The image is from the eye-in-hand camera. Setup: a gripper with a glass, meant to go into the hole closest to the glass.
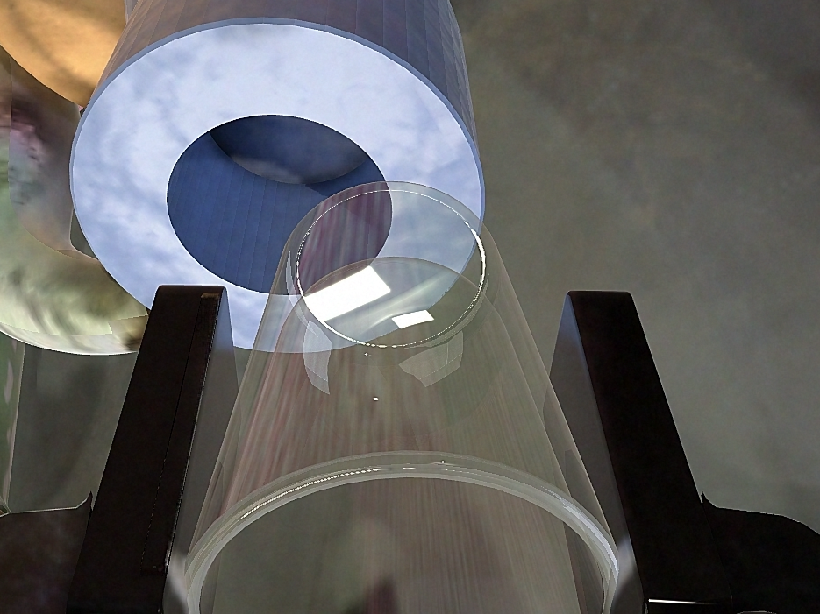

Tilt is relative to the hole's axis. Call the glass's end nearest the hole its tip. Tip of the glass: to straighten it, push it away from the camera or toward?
Toward
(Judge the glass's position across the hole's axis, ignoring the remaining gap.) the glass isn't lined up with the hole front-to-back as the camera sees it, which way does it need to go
back, away from the camera
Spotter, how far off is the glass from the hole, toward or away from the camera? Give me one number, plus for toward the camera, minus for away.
+8.0 mm
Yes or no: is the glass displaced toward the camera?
Yes
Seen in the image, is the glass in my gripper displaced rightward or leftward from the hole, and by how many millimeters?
Rightward, 16.9 mm
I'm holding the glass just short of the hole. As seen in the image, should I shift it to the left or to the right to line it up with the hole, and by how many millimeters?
To the left, 16.9 mm
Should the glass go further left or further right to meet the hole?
left
